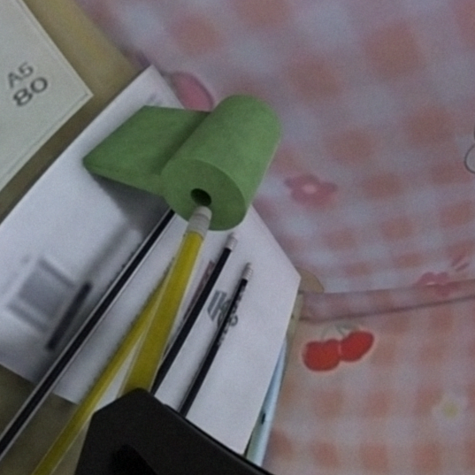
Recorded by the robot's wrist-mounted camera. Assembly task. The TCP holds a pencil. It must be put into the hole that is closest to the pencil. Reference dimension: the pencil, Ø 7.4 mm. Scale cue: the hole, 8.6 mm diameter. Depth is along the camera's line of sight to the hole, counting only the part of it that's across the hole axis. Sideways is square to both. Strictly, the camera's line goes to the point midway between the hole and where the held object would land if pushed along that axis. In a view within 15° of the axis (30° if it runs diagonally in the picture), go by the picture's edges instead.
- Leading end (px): x=203, y=212
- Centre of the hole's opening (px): x=200, y=197
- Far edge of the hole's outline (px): x=196, y=203
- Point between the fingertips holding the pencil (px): x=132, y=410
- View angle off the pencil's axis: 41°
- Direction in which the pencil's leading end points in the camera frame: [0.23, -0.50, 0.83]
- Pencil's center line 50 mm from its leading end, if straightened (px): x=133, y=322
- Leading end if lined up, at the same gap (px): x=199, y=199
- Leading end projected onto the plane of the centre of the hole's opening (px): x=204, y=210
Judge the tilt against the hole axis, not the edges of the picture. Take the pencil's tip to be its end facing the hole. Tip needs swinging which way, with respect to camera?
Toward the camera.
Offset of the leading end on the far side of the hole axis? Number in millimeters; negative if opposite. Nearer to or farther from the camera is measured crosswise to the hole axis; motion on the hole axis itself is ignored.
+5
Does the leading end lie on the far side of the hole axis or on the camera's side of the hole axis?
Far side
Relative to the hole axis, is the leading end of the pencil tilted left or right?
Left
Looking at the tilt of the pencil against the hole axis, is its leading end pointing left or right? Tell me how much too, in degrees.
Left, 7°
